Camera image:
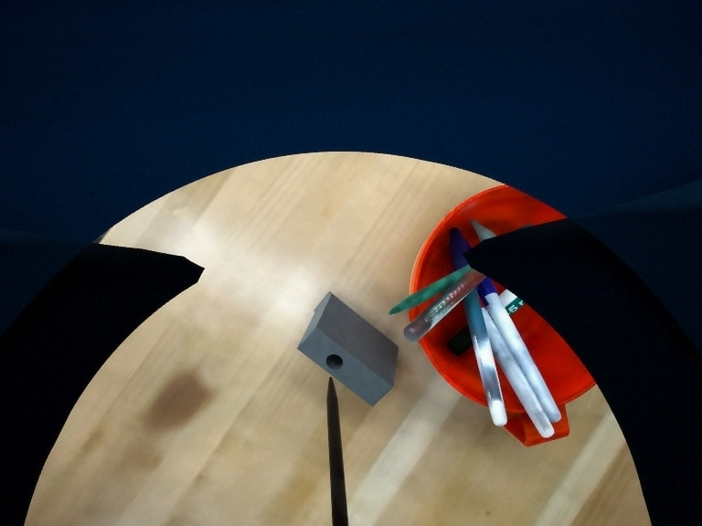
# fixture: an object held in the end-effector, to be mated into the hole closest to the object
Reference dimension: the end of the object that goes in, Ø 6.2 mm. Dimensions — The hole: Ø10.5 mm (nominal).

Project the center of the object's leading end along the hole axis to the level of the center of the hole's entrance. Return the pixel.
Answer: (337, 358)

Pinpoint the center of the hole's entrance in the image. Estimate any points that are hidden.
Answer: (334, 361)

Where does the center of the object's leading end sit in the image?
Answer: (330, 377)

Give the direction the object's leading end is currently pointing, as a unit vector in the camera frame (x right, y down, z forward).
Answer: [-0.08, -0.35, 0.93]

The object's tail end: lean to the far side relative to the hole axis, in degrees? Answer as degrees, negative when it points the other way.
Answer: -4

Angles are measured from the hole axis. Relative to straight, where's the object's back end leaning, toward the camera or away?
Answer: It's leaning toward the camera.

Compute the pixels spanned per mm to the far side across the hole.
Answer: 1.4

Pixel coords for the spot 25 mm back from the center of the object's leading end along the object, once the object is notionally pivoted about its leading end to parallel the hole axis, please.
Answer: (321, 405)

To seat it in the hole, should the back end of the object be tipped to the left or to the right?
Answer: left

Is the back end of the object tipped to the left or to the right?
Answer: right

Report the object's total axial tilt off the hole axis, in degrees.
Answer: 13°
